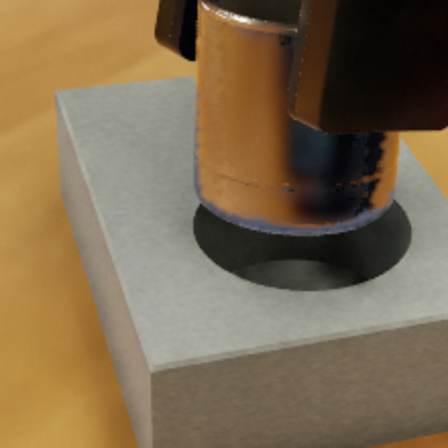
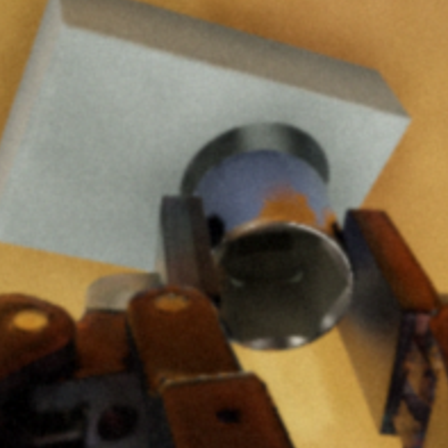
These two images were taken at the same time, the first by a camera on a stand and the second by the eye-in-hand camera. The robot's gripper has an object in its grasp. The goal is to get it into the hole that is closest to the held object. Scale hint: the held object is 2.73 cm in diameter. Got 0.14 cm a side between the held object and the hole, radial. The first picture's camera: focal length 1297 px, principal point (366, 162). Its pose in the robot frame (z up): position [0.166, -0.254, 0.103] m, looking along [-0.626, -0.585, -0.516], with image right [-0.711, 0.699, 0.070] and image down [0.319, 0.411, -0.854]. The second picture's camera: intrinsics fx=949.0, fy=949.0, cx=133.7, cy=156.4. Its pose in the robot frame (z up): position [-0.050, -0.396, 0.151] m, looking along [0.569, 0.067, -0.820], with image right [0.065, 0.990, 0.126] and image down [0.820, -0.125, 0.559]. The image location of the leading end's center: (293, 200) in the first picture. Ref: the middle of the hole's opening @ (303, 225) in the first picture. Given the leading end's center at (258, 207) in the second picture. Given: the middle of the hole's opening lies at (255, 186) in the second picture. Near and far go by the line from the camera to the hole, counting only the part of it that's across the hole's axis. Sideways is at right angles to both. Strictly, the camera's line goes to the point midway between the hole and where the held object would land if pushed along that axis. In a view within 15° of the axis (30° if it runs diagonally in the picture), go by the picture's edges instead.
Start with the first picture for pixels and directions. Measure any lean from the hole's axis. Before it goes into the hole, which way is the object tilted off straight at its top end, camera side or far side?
Far side
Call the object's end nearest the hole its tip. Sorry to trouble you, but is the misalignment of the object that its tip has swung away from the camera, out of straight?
No
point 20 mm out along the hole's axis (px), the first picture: (310, 97)
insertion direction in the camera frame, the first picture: [-0.07, 0.85, 0.52]
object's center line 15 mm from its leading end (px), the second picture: (267, 248)
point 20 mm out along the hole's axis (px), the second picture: (280, 251)
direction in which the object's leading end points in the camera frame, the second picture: [0.01, -0.46, 0.89]
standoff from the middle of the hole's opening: 4.5 mm
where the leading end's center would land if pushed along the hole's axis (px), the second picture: (253, 193)
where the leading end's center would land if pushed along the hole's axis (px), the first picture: (292, 228)
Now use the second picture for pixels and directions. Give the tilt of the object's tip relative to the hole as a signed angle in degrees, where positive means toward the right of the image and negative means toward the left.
+5°
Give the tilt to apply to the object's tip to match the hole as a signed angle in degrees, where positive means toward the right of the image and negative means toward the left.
-5°
